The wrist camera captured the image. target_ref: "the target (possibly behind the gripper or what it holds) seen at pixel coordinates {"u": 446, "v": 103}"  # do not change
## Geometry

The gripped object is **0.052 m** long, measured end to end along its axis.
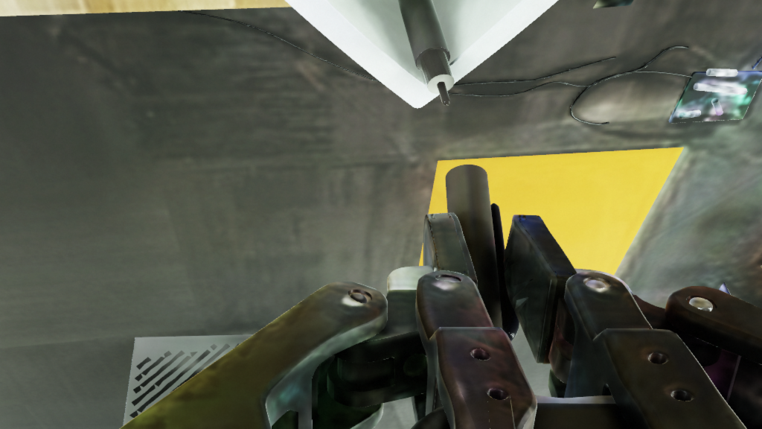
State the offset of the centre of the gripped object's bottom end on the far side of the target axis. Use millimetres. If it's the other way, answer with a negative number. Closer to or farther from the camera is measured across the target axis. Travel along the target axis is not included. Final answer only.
4

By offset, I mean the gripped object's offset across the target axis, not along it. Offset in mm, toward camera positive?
-4 mm

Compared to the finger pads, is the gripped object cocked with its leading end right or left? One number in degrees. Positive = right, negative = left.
0

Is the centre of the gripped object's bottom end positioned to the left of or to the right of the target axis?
left

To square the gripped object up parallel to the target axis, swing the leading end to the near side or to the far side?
far side

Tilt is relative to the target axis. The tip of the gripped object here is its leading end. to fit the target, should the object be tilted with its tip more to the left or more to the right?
left

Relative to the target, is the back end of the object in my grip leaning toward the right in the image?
No
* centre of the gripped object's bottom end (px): (466, 176)
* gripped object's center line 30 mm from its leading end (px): (474, 266)
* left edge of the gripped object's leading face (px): (445, 179)
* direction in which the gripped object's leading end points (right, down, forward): [0.00, -0.84, 0.54]
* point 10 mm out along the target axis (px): (453, 123)

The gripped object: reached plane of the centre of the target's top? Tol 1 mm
no
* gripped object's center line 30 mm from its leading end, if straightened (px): (491, 255)
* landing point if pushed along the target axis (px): (445, 113)
